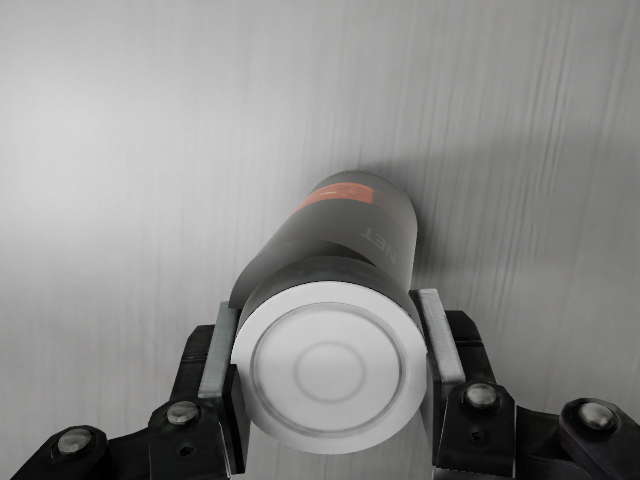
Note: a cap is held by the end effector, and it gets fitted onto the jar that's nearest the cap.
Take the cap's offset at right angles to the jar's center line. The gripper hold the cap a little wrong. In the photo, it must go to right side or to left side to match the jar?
Left side
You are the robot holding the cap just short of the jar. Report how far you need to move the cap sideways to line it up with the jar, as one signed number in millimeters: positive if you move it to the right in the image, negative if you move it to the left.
-4.5 mm
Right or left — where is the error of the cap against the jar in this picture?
Right
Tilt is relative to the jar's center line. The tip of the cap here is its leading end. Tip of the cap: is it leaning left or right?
Left.
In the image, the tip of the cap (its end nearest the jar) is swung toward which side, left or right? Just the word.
left
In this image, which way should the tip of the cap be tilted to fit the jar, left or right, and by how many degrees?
Right, 10 degrees
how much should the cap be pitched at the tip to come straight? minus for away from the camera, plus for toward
-3°
